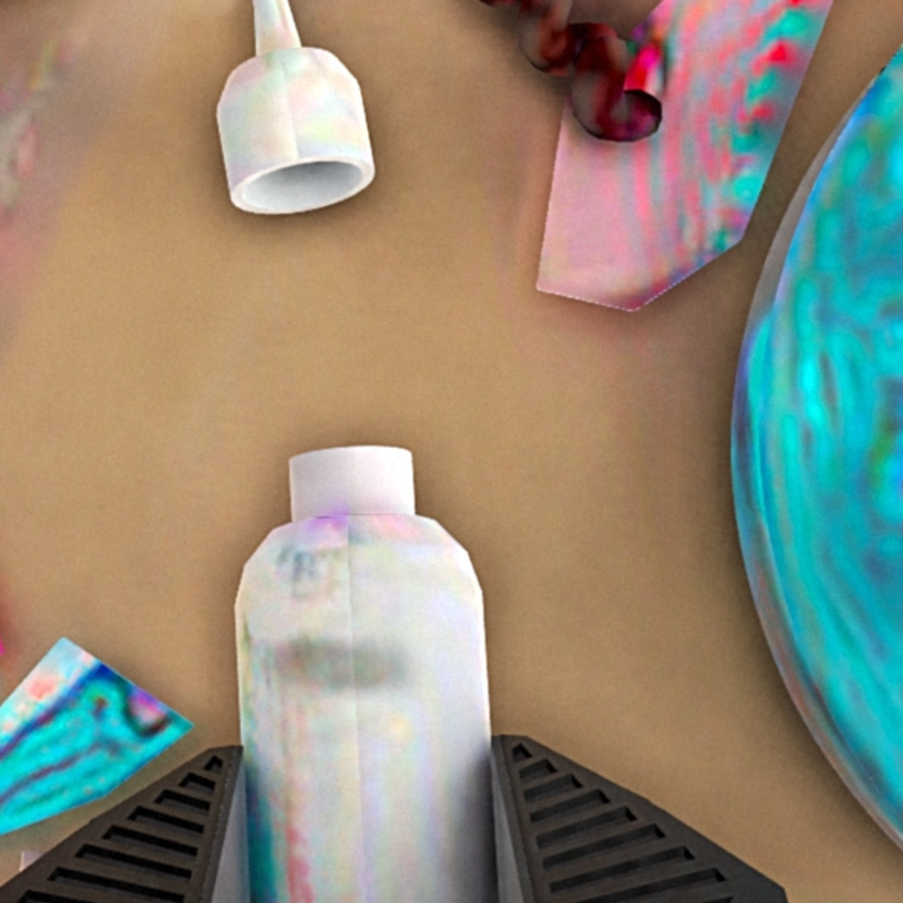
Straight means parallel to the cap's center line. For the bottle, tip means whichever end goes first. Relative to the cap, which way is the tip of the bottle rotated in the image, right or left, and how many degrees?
Right, 7 degrees
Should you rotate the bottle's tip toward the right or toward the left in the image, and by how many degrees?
Toward the left, 7°
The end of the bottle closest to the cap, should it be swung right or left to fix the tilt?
It should be swung left.
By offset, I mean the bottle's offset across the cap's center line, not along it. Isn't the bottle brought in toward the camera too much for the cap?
Yes
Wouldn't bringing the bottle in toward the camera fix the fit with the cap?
No
